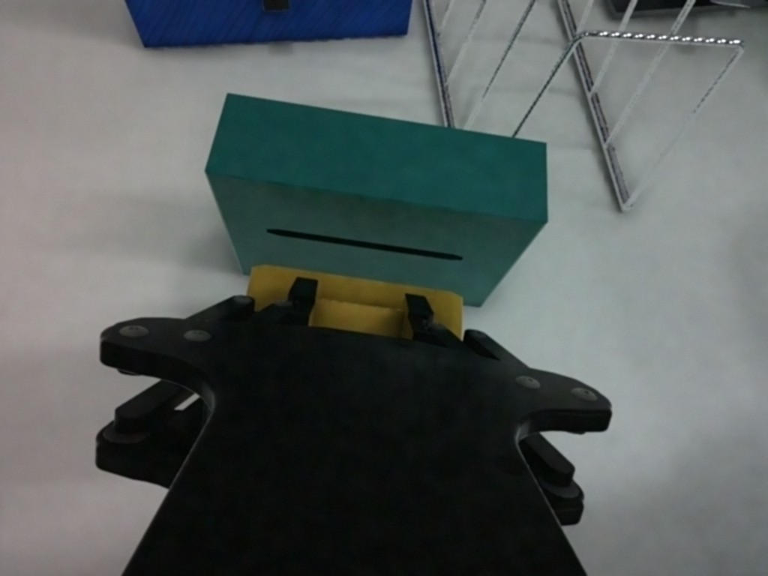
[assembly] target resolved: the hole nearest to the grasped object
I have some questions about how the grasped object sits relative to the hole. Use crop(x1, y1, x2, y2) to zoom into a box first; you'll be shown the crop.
crop(150, 60, 580, 490)
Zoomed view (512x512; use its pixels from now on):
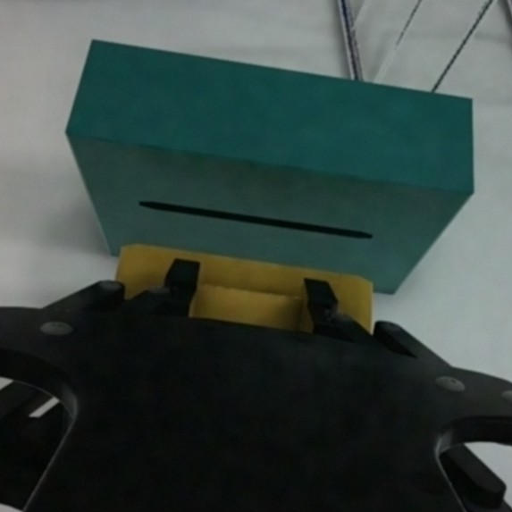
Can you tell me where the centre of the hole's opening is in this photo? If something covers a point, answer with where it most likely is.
(256, 220)
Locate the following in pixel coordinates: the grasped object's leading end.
(249, 263)
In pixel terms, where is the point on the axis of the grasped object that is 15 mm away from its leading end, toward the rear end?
(243, 311)
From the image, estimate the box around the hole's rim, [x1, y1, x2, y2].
[138, 199, 374, 240]
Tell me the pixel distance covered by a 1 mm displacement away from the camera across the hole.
1.5
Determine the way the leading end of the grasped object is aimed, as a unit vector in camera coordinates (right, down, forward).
[0.09, -0.88, 0.46]
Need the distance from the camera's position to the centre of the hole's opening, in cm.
19.1 cm
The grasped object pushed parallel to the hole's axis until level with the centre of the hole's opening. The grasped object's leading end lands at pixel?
(257, 208)
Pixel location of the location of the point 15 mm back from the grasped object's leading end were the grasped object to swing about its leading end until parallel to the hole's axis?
(242, 312)
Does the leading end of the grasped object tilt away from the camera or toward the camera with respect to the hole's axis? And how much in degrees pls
away, 5°
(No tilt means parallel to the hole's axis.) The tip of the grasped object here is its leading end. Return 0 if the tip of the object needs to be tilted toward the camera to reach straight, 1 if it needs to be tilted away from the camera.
0
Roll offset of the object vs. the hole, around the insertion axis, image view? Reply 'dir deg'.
cw 2
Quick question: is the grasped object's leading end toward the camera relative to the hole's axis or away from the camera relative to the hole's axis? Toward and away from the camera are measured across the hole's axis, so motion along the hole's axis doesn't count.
toward
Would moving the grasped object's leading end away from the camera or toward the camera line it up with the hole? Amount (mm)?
away, 7.4 mm
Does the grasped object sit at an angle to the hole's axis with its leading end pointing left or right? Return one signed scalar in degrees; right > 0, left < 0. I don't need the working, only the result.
-1
